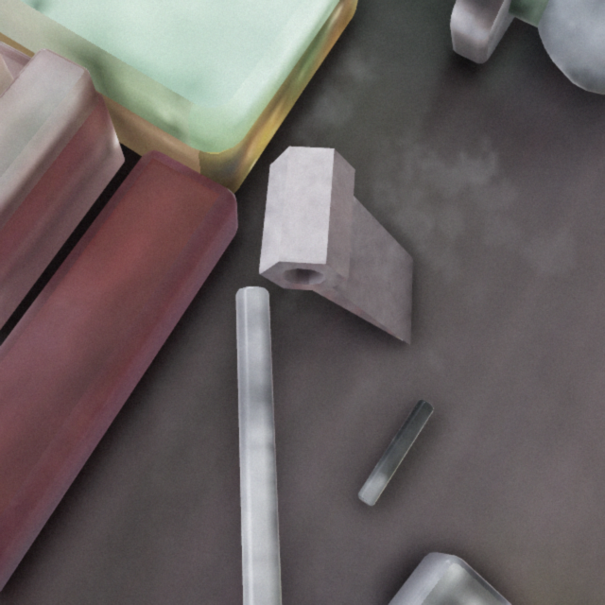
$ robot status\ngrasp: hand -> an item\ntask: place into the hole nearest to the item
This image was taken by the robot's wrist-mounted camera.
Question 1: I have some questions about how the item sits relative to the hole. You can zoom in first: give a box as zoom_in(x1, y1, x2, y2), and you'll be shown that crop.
zoom_in(130, 200, 360, 430)
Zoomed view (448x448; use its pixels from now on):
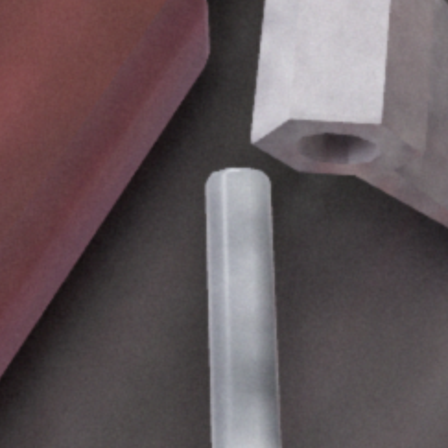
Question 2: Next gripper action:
Swing the item's tail end 8 degrees left, pivoting on its leading end. Move the item 10 mm right and 3 mm away from the camera. Then push it straight in.
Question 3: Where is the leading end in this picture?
[237, 175]
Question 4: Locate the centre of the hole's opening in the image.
[337, 149]
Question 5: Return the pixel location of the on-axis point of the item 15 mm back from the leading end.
[242, 321]
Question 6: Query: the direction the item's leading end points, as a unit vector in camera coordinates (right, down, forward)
[-0.06, -0.94, 0.33]
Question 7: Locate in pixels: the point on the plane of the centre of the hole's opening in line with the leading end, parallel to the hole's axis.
[242, 131]
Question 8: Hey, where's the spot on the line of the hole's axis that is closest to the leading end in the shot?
[333, 193]
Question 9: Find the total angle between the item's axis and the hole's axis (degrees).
8
